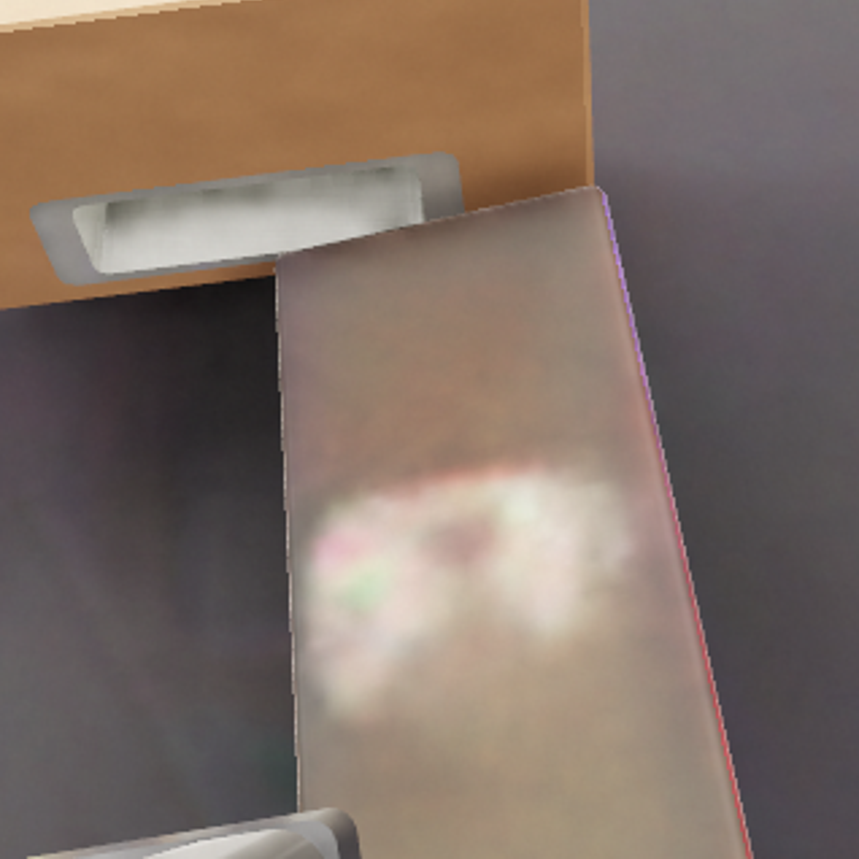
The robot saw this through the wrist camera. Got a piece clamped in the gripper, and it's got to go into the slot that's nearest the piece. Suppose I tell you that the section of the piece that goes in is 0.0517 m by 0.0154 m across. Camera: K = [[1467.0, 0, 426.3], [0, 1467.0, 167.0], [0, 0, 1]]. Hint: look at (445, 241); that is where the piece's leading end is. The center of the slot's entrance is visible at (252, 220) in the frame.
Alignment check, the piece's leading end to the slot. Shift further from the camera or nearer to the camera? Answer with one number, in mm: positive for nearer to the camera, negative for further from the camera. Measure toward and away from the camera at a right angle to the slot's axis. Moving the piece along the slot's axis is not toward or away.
5
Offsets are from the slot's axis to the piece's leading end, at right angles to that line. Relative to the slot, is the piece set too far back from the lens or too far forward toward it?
Too far back from the lens, 5 mm.
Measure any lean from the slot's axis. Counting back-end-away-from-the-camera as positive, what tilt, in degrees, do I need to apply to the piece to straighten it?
-5.1 degrees
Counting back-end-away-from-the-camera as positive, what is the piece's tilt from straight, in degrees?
5.1 degrees
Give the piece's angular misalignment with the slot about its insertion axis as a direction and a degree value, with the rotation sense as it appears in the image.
anticlockwise 7.4 deg
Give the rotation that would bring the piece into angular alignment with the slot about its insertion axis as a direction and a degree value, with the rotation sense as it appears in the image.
clockwise 7.4 deg
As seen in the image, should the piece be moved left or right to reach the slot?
Left
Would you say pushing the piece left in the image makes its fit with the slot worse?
No
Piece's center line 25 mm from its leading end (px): (463, 381)
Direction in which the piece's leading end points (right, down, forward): [-0.10, -0.78, 0.62]
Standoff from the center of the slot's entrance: 2 mm
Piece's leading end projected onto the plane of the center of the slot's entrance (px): (444, 231)
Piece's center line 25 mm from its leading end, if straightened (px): (459, 373)
